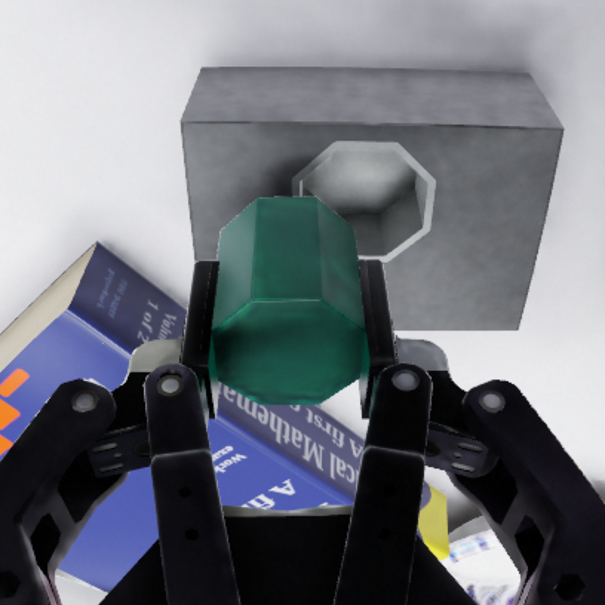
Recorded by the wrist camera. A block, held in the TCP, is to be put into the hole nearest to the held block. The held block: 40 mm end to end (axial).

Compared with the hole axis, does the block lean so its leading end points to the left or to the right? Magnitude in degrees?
3° left

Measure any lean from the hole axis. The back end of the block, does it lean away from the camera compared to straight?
Yes

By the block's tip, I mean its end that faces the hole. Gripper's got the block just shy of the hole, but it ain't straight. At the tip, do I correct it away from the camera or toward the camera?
Away

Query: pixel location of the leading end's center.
(287, 250)

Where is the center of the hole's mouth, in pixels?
(363, 205)

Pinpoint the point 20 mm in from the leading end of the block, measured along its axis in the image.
(288, 299)

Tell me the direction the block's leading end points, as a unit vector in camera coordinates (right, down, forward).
[0.02, -0.59, 0.80]

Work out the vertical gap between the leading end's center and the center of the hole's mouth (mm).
23.0

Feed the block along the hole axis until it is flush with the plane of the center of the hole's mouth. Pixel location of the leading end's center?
(291, 205)

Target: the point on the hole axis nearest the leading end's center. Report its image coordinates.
(366, 250)

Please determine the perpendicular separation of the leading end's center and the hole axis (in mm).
22.1

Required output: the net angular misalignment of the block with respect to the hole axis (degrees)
4
